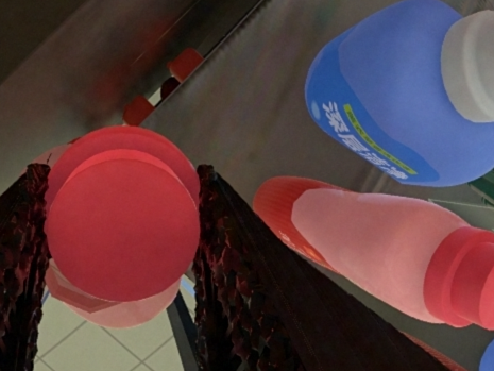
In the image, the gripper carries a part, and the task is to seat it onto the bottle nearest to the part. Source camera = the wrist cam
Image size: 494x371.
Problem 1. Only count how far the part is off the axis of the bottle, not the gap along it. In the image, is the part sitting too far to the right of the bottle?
Yes

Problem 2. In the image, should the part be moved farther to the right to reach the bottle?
No

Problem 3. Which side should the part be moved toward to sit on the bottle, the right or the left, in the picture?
left

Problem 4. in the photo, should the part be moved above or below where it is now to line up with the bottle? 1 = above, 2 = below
2

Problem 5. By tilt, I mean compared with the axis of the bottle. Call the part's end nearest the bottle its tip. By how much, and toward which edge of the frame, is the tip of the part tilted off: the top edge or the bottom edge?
5° toward the top edge

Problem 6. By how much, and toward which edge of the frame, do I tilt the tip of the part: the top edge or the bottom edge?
5° toward the bottom edge
